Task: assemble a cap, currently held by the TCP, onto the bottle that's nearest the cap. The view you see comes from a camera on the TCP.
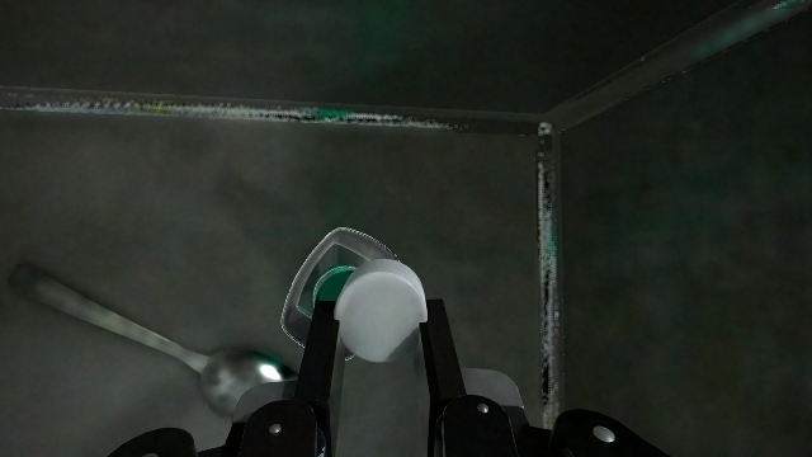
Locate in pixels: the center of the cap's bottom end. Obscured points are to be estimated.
(383, 299)
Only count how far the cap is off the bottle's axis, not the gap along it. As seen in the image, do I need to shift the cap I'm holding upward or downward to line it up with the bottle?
downward
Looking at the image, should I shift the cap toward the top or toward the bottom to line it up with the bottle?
Shift it toward the bottom of the image.
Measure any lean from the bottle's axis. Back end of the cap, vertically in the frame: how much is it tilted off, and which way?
8°, down
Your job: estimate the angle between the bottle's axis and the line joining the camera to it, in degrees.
9°
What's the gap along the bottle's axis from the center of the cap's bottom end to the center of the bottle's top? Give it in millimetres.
Unclear from nearly end-on: about 2 to 17 mm. A look from the side would settle it.
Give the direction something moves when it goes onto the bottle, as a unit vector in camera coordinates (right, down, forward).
[-0.21, 0.03, 0.98]
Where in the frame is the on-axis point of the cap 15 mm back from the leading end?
(381, 314)
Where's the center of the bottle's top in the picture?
(350, 305)
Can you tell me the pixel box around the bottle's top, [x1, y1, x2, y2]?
[314, 270, 383, 339]
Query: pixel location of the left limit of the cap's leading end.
(342, 298)
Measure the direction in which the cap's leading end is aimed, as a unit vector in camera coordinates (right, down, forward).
[-0.01, -0.11, 0.99]
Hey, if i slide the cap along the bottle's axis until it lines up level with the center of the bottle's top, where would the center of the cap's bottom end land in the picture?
(380, 297)
